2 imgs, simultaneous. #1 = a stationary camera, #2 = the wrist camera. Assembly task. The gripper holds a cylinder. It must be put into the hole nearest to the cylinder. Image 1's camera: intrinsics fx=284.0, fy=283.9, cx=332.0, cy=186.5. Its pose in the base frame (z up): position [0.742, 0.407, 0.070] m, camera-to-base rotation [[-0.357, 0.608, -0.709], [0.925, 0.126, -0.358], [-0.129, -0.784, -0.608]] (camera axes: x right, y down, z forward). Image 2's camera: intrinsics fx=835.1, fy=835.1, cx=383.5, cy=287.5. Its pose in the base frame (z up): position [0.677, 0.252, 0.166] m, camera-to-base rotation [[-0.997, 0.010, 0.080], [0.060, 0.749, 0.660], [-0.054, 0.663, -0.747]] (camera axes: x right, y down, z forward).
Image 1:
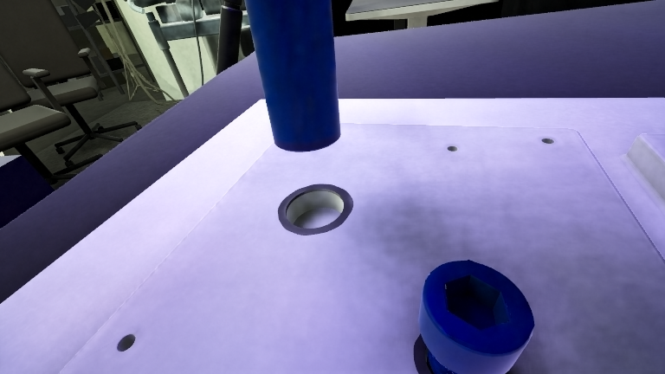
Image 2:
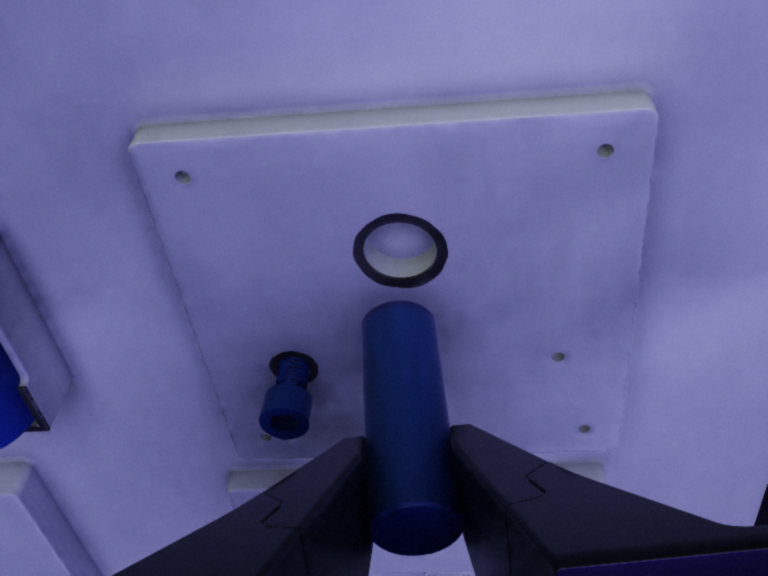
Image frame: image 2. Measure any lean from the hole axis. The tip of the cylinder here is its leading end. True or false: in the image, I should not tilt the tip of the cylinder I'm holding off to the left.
True
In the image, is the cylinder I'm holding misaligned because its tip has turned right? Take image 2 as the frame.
No
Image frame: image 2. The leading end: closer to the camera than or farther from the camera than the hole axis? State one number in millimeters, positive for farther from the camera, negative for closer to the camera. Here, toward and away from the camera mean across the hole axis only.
2.1
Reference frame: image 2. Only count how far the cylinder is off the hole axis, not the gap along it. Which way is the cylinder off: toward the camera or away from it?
Away from the camera, 2.1 mm.
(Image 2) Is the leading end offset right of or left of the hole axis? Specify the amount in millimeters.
Right, 0.6 mm
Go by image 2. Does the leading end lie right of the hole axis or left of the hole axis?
Right
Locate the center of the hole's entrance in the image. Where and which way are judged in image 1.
(314, 207)
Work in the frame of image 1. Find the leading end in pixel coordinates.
(307, 138)
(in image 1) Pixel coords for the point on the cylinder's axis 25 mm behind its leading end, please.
(290, 18)
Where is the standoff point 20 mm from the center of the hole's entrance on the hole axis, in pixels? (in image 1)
(301, 147)
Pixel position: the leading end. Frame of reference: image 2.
(398, 326)
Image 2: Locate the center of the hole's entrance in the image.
(399, 252)
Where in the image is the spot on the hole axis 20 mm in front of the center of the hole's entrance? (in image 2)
(396, 311)
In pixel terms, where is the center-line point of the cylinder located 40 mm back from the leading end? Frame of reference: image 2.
(411, 484)
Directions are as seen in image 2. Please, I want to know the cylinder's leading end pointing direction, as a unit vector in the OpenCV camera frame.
[-0.05, -0.66, 0.75]
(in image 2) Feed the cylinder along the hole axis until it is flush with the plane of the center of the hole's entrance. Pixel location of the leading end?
(402, 259)
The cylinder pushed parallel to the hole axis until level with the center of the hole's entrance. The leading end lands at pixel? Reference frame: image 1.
(321, 207)
